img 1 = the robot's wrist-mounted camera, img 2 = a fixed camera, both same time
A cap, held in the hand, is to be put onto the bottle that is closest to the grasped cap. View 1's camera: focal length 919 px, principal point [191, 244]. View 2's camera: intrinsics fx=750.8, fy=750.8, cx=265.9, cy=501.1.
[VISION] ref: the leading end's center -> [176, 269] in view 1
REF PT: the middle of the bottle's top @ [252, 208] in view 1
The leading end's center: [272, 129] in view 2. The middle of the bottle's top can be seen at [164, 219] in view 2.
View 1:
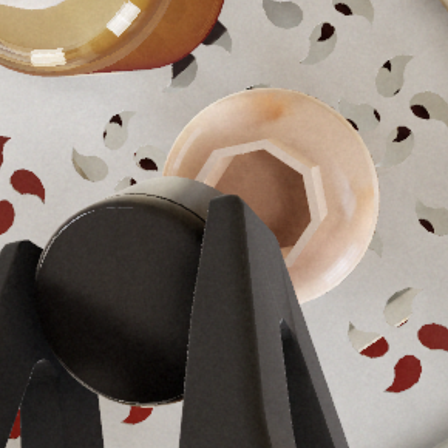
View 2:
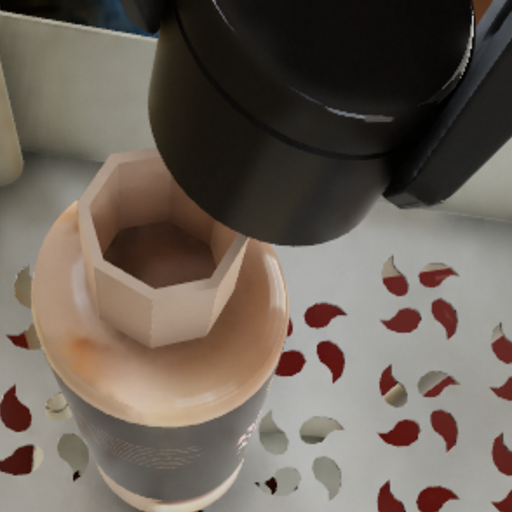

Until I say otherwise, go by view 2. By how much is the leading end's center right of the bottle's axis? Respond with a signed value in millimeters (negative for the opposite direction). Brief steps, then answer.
Leading end at [272, 129], bottle at [164, 219]
Gap along the axis ≈ 18.9 mm
Pushed straight on, it lands at [246, 227]
Its miss has a component of 82.8 px right
Scale that way ≈ 7.92 px/mm
Offset = 82.8 / 7.92 = 10.5 mm
Final answer: 10.5
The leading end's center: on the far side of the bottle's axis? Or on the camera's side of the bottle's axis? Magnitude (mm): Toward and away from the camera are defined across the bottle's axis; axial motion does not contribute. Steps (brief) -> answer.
Leading end at [272, 129], bottle at [164, 219]
Gap along the axis ≈ 18.9 mm
Pushed straight on, it lands at [246, 227]
Its miss has a component of 10.2 px away from the camera
Scale that way ≈ 7.06 px/mm
Offset = 10.2 / 7.06 = 1.4 mm
Final answer: Far side, 1.4 mm
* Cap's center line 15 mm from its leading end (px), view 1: [135, 301]
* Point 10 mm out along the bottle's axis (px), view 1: [243, 215]
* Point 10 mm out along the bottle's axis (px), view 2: [167, 171]
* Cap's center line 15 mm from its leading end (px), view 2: [332, 16]
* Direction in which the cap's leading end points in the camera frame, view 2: [-0.33, 0.19, 0.92]
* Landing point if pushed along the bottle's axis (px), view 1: [201, 250]
